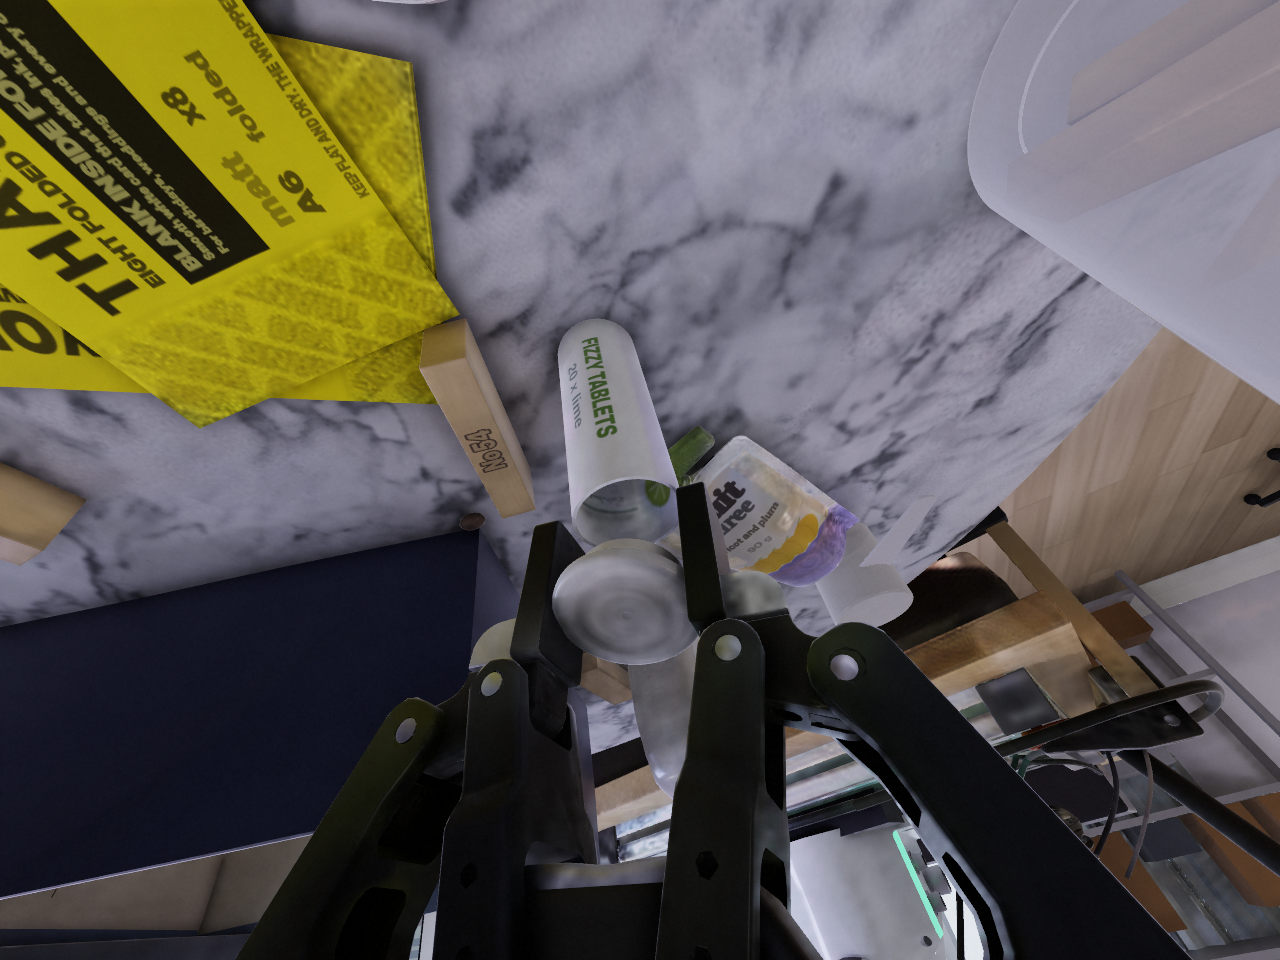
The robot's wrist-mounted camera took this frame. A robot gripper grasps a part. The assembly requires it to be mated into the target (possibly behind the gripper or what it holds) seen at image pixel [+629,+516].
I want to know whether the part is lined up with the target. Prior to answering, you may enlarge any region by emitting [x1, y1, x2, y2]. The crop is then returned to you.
[460, 360, 720, 620]
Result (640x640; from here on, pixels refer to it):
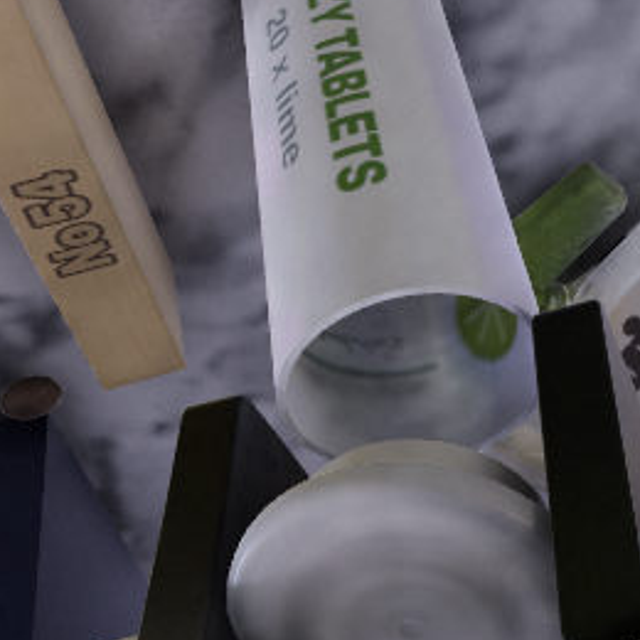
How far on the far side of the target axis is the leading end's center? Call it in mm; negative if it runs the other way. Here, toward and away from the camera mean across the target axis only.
5
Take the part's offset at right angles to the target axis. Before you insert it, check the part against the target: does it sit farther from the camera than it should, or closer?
Farther
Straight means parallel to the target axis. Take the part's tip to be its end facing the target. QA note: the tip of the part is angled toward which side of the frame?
Right
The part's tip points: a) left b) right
b
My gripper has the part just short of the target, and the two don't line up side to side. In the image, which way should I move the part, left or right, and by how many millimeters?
Right, 3 mm
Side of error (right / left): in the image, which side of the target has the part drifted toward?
Left
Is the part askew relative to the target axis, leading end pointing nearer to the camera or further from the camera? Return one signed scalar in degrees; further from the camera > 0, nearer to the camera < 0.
16
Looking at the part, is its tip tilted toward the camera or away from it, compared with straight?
away
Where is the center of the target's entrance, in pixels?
[416, 385]
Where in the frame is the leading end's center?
[423, 547]
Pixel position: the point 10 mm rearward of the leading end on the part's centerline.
[412, 622]
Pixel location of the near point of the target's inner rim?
[400, 295]
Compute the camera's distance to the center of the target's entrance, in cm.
12.6 cm
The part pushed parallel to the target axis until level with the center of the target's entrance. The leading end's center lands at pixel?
[399, 420]
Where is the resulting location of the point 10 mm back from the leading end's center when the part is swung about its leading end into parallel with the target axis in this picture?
[439, 637]
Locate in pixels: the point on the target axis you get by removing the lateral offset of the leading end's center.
[442, 512]
